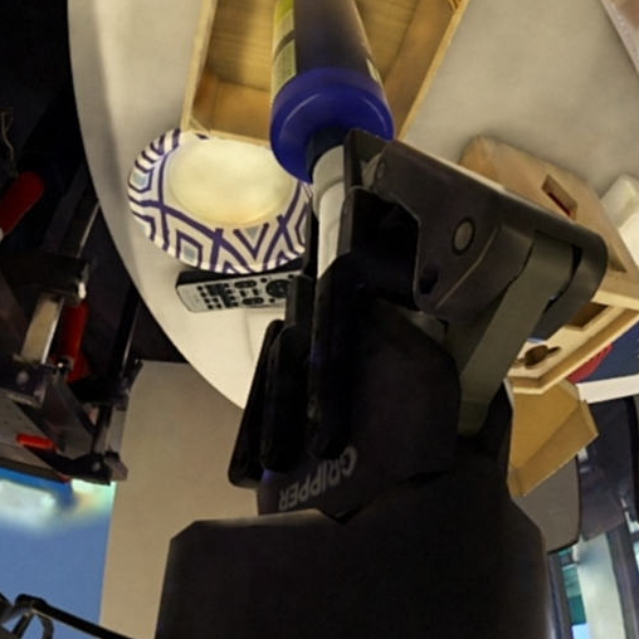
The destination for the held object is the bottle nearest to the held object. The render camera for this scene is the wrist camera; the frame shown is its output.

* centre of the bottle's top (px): (336, 171)
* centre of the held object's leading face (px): (351, 175)
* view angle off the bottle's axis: 40°
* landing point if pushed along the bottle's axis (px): (350, 169)
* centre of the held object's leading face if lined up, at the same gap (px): (337, 177)

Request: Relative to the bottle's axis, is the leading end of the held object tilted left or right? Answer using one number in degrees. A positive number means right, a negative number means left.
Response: 4

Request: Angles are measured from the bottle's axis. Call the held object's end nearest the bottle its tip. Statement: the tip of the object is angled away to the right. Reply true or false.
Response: true

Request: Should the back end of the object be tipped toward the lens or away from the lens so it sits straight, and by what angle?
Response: Away from the lens, 4°

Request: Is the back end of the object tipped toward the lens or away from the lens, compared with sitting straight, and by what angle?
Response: Toward the lens, 4°
